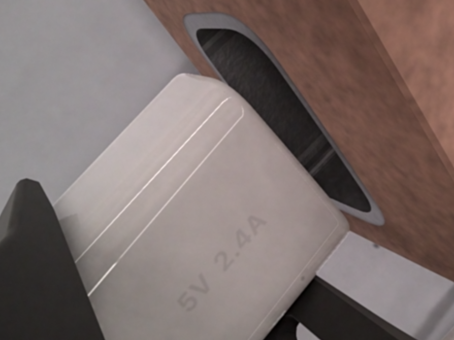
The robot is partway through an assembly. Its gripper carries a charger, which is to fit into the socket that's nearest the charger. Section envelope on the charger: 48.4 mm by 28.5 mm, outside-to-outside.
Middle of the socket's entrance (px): (283, 123)
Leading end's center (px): (268, 151)
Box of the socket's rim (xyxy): [197, 28, 371, 212]
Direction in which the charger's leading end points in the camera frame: [0.65, -0.74, 0.20]
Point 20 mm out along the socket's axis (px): (217, 188)
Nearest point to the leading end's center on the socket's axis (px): (263, 143)
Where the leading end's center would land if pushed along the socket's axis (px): (288, 131)

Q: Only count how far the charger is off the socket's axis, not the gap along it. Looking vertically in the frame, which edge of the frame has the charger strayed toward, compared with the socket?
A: The bottom edge

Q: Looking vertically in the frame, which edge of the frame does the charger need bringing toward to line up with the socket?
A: The top edge

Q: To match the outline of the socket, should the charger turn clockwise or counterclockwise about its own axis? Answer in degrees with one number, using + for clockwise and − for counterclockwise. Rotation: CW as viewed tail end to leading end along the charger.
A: -1

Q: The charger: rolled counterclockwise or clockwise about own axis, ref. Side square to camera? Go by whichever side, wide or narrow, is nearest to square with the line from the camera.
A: Clockwise

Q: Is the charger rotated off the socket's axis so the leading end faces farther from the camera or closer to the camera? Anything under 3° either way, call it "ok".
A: ok
